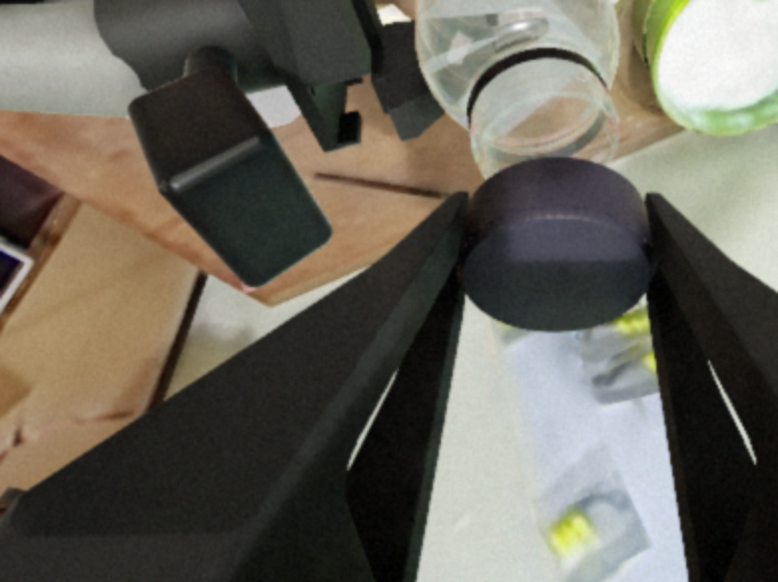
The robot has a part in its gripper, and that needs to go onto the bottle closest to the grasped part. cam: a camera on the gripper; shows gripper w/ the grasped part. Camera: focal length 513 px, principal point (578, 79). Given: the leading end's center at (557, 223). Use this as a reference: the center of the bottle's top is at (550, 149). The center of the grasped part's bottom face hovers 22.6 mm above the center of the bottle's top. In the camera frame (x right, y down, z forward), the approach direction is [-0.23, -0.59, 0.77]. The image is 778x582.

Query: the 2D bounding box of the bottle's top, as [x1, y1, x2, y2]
[476, 91, 620, 198]
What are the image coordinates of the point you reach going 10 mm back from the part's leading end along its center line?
(556, 263)
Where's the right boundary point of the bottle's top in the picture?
(620, 129)
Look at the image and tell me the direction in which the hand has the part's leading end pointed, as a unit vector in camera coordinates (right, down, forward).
[-0.03, -0.57, 0.82]
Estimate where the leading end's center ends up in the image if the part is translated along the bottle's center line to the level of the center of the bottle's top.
(538, 149)
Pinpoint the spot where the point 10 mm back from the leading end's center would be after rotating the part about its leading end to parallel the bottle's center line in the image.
(567, 263)
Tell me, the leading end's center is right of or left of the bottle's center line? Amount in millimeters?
Left, 3 mm
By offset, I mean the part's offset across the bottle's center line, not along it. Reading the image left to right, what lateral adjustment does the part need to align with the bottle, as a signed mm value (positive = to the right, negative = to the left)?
+3 mm
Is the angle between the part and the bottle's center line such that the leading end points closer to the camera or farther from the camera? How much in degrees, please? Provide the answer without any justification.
Farther, 5°
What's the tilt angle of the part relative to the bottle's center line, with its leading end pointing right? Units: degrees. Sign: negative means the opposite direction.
11
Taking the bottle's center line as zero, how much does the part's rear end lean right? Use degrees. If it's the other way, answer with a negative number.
-11
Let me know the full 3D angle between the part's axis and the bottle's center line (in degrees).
12°
